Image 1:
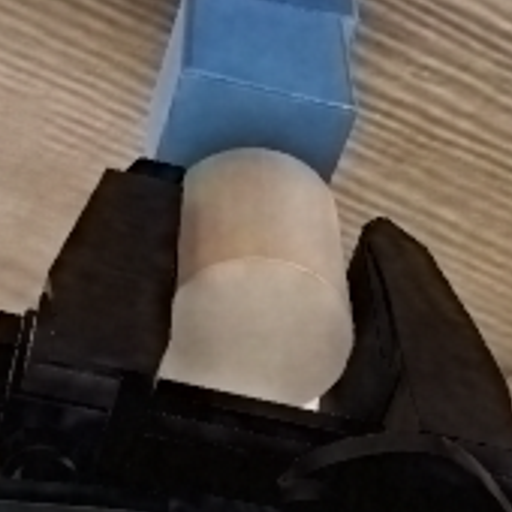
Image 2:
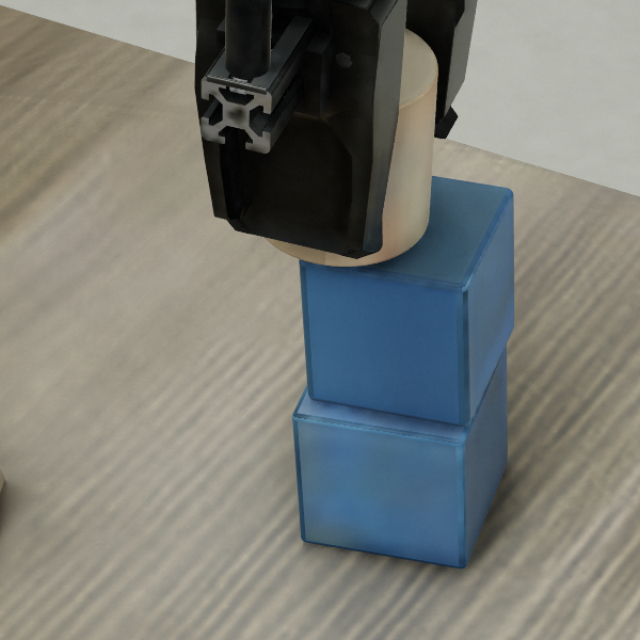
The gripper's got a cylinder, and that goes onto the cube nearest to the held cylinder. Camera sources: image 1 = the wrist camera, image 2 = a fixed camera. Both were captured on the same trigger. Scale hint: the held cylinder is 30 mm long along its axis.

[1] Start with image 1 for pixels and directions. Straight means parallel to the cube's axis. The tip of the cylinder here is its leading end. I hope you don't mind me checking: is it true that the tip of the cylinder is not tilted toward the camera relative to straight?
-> Yes
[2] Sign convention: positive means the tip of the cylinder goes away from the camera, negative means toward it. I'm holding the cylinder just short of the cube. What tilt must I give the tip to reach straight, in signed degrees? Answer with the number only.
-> -4
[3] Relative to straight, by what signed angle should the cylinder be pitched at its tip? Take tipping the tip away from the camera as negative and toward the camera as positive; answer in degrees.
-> +4°
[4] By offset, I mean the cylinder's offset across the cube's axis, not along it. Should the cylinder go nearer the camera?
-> Yes
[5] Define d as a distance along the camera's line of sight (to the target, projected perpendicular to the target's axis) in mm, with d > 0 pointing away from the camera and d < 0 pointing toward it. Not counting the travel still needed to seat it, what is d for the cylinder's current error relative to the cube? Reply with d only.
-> 10.9
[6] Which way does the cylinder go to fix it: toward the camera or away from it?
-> Toward the camera, 10.9 mm.
